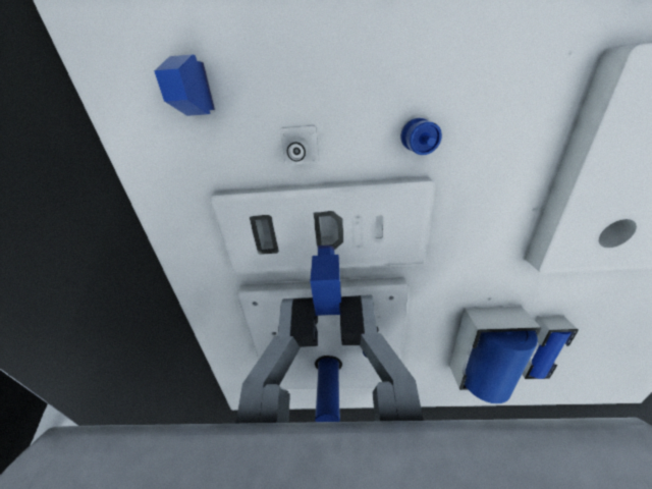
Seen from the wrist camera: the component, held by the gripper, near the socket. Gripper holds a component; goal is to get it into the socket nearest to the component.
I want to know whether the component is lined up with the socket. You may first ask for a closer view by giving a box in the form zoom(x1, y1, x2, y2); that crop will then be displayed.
zoom(280, 190, 410, 320)
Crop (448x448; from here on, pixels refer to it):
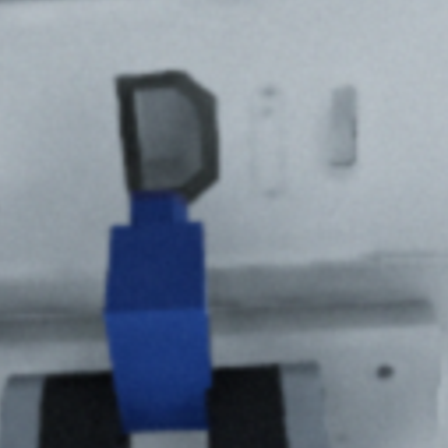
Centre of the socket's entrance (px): (169, 141)
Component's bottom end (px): (163, 236)
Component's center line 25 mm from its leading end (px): (161, 363)
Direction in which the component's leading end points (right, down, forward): [0.01, -0.58, 0.81]
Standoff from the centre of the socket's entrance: 18.6 mm
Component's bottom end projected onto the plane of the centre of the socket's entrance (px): (165, 174)
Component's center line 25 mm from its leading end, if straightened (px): (159, 349)
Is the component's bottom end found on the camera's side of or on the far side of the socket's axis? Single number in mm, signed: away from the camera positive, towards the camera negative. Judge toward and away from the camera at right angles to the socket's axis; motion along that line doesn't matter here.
6.1
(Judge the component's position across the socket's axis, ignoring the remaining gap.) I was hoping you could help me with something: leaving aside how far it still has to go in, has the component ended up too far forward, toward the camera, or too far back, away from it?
back
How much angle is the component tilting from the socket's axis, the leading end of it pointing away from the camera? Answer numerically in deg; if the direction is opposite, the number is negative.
-6
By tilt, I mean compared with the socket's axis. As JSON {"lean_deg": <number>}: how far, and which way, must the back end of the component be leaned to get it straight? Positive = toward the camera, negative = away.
{"lean_deg": 6}
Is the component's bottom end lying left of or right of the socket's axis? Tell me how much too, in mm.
Left, 0.4 mm
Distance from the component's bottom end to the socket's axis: 6.1 mm
